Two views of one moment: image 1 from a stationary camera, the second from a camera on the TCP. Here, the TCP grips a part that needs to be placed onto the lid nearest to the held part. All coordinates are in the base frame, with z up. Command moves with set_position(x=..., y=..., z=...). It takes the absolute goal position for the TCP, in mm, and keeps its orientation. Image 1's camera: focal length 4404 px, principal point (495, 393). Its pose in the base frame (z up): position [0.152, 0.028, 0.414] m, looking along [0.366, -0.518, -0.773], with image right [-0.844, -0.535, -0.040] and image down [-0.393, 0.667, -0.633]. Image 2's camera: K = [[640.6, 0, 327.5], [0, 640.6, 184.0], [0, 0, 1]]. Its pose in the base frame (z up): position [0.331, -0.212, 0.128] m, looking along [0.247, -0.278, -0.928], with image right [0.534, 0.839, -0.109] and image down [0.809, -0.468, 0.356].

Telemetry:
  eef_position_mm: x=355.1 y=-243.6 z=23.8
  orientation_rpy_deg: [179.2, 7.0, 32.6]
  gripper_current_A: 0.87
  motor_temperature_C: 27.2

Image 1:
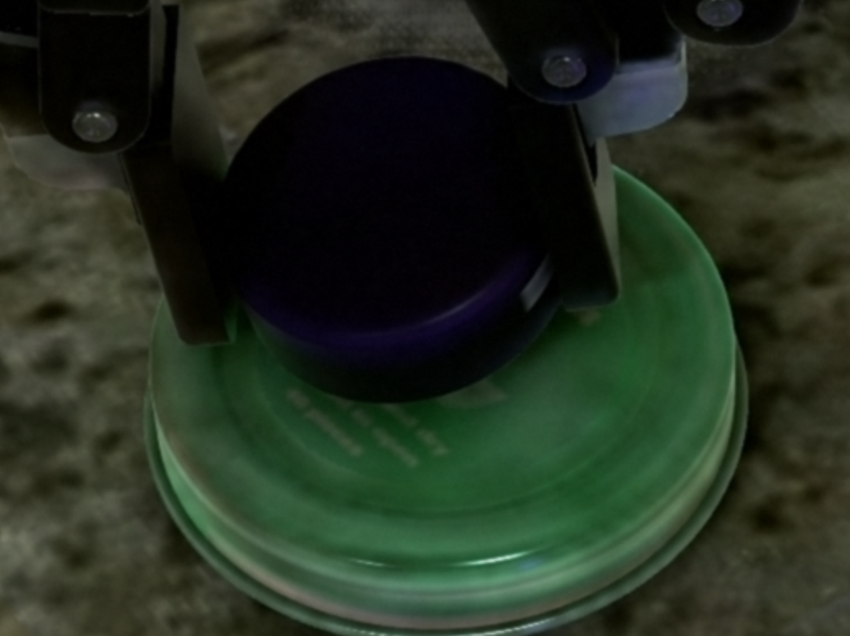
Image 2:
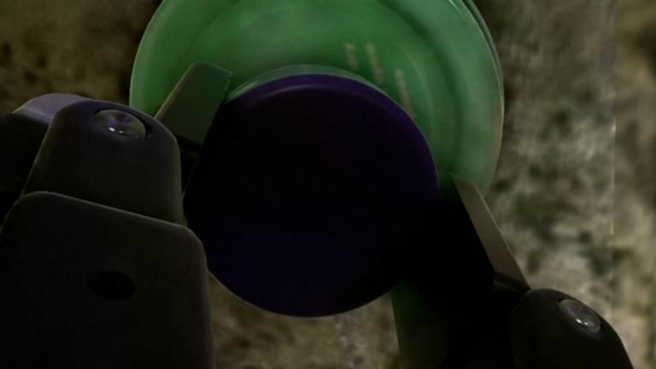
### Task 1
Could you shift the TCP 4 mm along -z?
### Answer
set_position(x=355.1, y=-243.6, z=19.8)
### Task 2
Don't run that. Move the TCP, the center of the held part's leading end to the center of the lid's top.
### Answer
set_position(x=349.4, y=-240.7, z=16.2)
